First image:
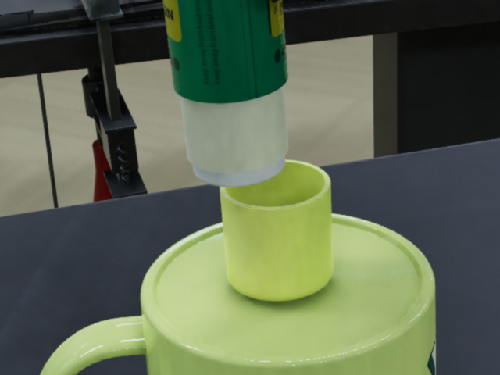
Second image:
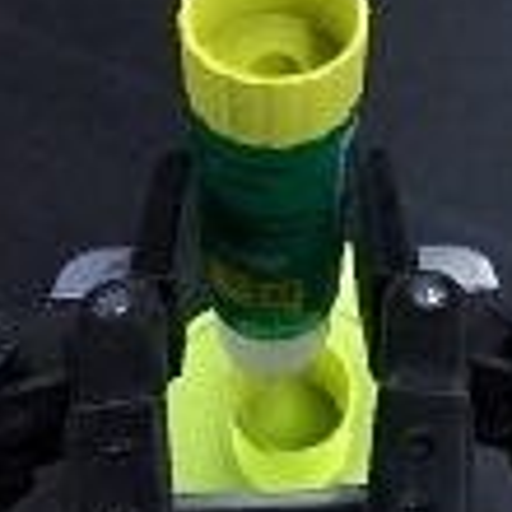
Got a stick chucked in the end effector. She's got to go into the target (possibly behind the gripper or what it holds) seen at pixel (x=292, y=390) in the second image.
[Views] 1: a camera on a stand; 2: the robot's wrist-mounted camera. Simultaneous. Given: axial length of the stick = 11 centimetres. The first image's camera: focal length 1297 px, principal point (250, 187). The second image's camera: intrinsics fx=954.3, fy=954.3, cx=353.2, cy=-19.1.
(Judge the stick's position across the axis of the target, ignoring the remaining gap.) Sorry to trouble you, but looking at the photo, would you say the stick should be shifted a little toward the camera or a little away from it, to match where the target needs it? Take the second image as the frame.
toward
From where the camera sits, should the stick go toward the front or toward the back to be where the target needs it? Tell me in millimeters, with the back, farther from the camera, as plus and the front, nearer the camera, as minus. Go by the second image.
-11 mm
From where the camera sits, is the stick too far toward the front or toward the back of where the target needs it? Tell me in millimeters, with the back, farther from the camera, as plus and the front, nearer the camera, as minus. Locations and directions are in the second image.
+11 mm
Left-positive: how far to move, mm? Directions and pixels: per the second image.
-4 mm
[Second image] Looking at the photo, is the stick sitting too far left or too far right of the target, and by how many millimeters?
Too far left, 4 mm
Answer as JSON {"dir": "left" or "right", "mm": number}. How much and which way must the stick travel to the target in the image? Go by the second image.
{"dir": "right", "mm": 4}
